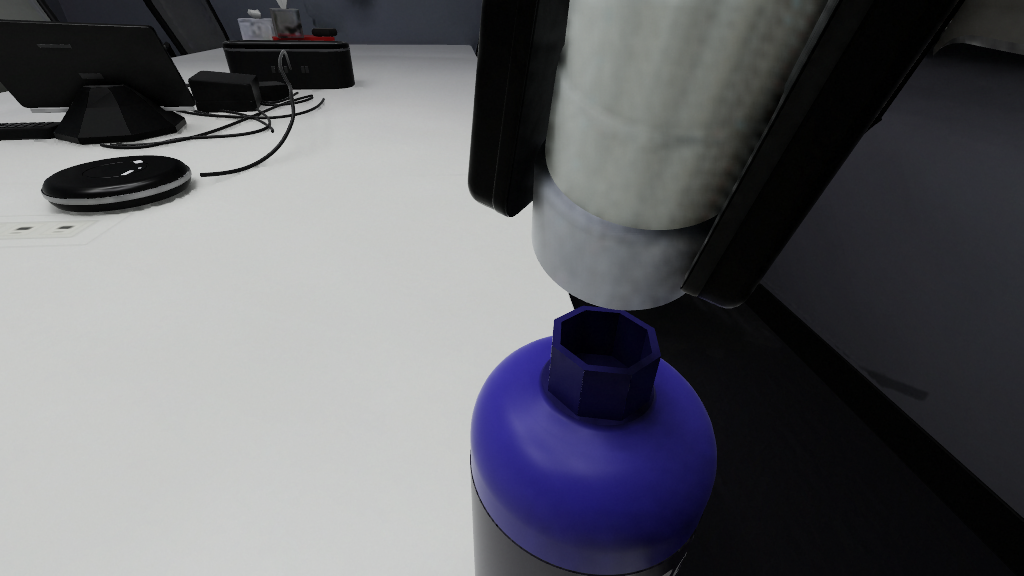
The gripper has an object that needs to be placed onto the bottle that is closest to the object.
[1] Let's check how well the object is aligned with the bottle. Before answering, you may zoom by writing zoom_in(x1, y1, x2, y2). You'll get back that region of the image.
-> zoom_in(310, 0, 870, 560)
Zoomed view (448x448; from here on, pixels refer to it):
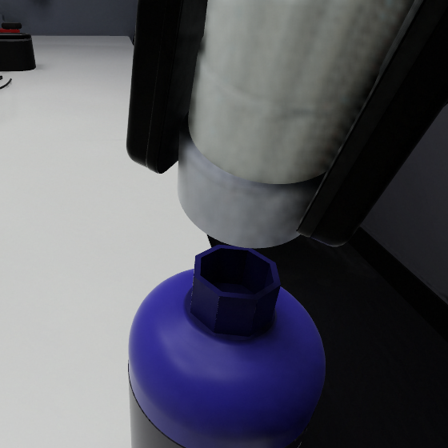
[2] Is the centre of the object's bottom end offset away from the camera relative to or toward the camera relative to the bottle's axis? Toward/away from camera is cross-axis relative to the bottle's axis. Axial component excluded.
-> toward
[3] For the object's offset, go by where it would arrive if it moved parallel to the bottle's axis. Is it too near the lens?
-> Yes
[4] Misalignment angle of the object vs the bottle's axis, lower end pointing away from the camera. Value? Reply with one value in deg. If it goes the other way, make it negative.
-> 24
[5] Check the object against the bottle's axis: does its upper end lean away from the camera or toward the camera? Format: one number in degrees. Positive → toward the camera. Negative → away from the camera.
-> 24
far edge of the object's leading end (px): [256, 143]
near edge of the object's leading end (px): [232, 247]
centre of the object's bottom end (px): [245, 190]
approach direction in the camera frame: [-0.02, 0.84, 0.54]
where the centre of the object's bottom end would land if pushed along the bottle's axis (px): [230, 280]
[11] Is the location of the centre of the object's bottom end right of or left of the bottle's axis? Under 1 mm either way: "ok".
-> ok
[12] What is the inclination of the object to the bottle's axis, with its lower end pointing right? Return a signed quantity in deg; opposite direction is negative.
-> -5
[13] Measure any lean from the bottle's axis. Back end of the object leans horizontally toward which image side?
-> Right
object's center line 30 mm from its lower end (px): [297, 19]
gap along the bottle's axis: 21.3 mm
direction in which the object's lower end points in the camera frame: [0.01, 0.54, 0.84]
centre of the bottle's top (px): [235, 269]
